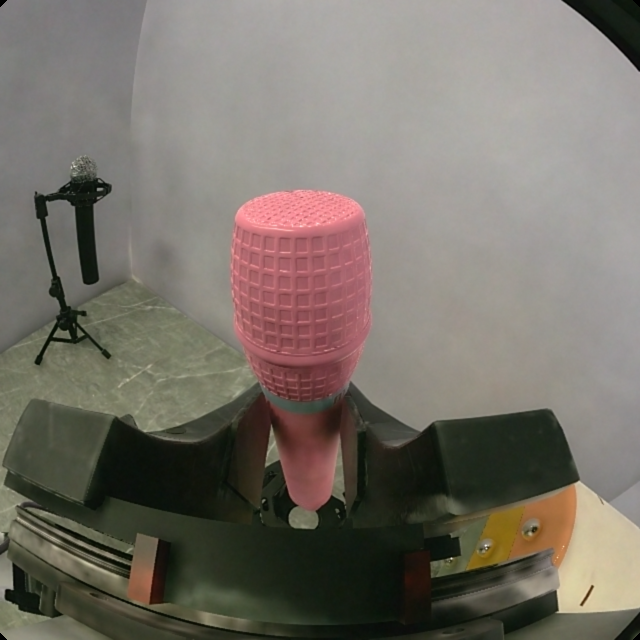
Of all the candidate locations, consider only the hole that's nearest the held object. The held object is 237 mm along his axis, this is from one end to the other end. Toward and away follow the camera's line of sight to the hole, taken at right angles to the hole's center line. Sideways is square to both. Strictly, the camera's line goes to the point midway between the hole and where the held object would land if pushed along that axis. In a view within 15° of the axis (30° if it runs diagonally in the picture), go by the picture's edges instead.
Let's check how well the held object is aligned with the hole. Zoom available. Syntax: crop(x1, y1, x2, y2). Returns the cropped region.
crop(260, 460, 360, 560)
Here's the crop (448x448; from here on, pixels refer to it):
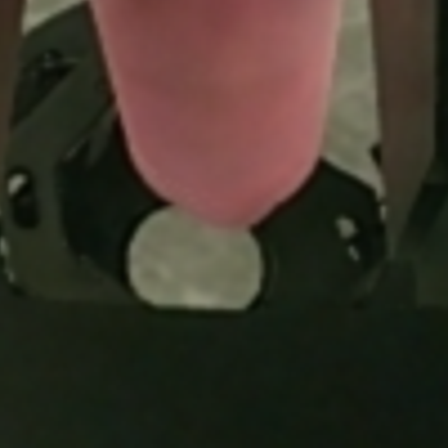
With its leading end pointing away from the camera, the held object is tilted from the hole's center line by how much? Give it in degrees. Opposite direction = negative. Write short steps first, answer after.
Leading end at (228, 192)
50 mm back along its center line: (223, 101)
If it were straight, that would be at (289, 102)
The difference has a component of 31.8 px nearer to the camera
At about 5.63 px/mm, that's 31.8 / 5.63 = 5.6 mm
Its tail end leans asin(5.6 / 50) = 6° that way, so its leading end points further from the camera
So: 6
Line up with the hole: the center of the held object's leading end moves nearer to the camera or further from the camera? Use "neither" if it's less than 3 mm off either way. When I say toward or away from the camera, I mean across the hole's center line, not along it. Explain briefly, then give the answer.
Leading end at (228, 192), hole at (196, 260)
Gap along the axis ≈ 27.0 mm
Pushed straight in, it lands at (202, 229)
Its miss has a component of 29.7 px further from the camera
Scale that way ≈ 4.48 px/mm
Offset = 29.7 / 4.48 = 6.6 mm
So: nearer
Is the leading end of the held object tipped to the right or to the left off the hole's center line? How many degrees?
10 degrees right
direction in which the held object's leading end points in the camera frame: [-0.01, 0.78, 0.63]
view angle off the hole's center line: 18 degrees
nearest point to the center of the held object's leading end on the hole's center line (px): (222, 226)
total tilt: 12 degrees
